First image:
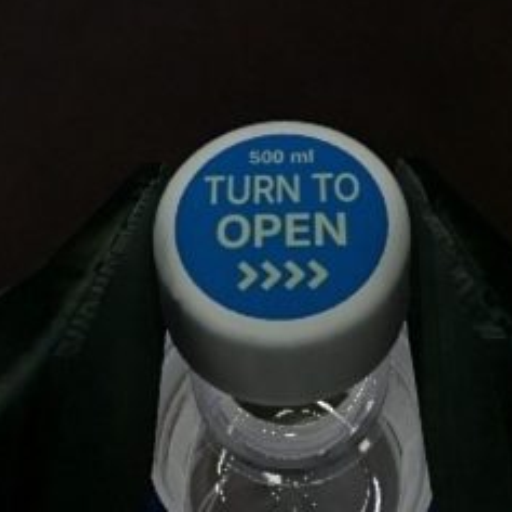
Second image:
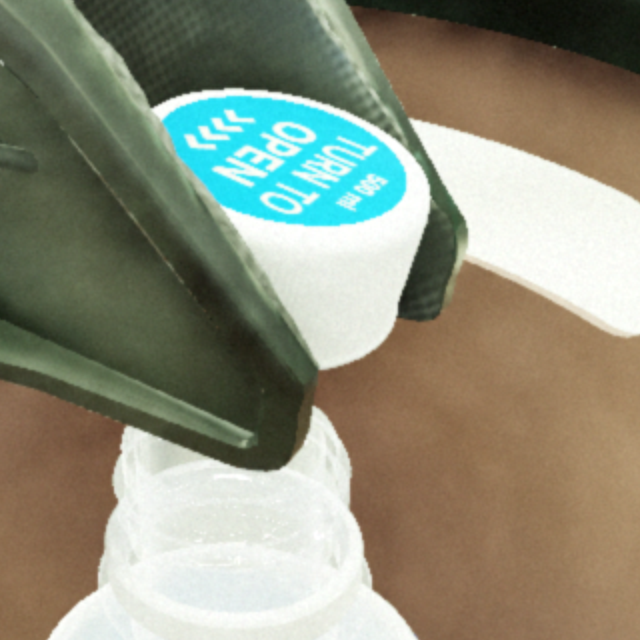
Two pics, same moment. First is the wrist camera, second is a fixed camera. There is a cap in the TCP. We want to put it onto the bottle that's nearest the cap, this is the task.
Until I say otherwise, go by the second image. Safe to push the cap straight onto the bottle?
Not yet. Tilt the cap's back end 12.1° left and 6.2° away from the camera, pivoting on its leading end. Move the cap 2.0 mm left. Then slide it straight on.
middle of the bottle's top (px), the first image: (289, 343)
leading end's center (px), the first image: (285, 285)
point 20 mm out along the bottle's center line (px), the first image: (287, 307)
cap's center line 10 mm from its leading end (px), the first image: (282, 243)
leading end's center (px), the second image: (246, 277)
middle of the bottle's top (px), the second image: (228, 438)
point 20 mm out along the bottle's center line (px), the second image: (227, 288)
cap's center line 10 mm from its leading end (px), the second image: (267, 197)
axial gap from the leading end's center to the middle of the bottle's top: 21.8 mm
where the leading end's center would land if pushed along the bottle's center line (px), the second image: (246, 443)
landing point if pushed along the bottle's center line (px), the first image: (287, 327)
